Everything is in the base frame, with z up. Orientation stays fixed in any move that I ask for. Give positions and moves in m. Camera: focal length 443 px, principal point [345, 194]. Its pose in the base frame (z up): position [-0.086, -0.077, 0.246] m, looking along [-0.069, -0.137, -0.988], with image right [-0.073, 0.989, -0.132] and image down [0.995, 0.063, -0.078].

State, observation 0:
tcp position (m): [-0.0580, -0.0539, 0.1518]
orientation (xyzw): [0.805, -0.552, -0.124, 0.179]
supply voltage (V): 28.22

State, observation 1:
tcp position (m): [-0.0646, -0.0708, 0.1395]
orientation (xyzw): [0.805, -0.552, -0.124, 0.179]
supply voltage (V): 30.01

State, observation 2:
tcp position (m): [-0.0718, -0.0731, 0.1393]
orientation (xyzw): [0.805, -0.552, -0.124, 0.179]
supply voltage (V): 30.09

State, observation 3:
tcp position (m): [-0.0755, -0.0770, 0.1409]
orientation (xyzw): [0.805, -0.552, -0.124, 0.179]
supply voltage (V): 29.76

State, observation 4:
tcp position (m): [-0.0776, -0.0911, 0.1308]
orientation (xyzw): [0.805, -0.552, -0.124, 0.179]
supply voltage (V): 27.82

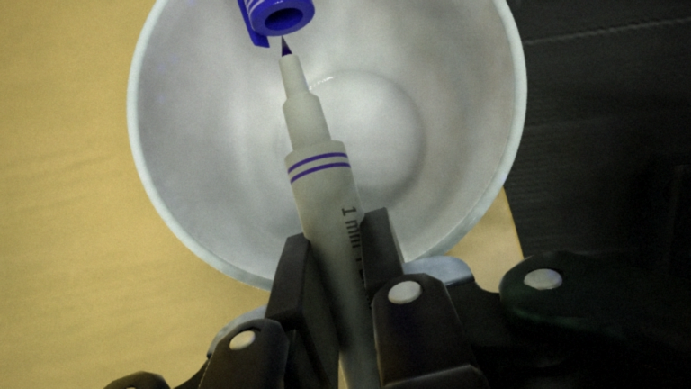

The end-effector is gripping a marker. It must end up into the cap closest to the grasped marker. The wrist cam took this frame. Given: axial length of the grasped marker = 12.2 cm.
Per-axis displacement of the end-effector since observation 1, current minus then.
[-0.0130, -0.0203, -0.0087]
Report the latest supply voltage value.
27.82 V
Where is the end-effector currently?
[-0.0776, -0.0911, 0.1308]
